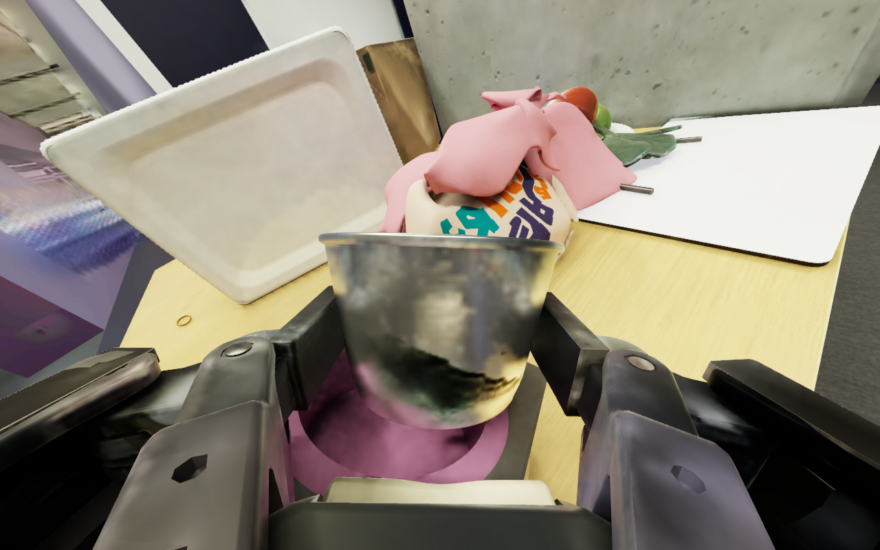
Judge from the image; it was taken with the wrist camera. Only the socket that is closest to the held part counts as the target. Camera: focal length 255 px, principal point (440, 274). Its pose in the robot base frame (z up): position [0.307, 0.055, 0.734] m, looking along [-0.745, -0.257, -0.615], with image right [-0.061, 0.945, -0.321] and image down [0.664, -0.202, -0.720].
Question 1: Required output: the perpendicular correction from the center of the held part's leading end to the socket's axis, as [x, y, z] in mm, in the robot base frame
[-4.3, -12.7, 4.8]

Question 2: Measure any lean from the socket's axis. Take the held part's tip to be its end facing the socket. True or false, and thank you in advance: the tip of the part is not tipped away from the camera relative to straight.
True

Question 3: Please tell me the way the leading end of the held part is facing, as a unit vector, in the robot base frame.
[0.59, -0.26, -0.76]

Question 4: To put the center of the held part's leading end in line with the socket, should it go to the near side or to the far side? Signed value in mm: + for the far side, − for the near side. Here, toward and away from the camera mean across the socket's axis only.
3.8

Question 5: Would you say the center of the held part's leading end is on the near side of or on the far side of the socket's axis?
near side

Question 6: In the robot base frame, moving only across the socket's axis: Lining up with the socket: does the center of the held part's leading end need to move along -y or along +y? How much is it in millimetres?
12.7 mm -y

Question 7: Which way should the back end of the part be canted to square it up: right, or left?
It should be canted right.

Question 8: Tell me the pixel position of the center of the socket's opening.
(399, 383)

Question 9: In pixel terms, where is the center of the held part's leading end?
(436, 380)

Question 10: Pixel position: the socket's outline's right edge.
(486, 400)

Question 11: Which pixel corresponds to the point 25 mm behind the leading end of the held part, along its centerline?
(438, 315)

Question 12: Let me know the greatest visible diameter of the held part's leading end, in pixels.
156

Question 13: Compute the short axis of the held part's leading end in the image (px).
82

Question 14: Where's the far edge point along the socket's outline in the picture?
(413, 337)

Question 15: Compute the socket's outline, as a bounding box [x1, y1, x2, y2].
[298, 334, 487, 477]

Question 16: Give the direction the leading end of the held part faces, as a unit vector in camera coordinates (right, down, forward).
[-0.04, 0.99, 0.09]

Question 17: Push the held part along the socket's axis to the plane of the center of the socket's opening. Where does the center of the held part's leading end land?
(432, 397)

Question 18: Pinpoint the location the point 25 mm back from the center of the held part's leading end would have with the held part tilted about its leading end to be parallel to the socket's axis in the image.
(449, 322)

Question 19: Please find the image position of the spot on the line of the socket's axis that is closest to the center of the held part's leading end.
(402, 367)

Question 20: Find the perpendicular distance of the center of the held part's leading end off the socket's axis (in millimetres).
14.2
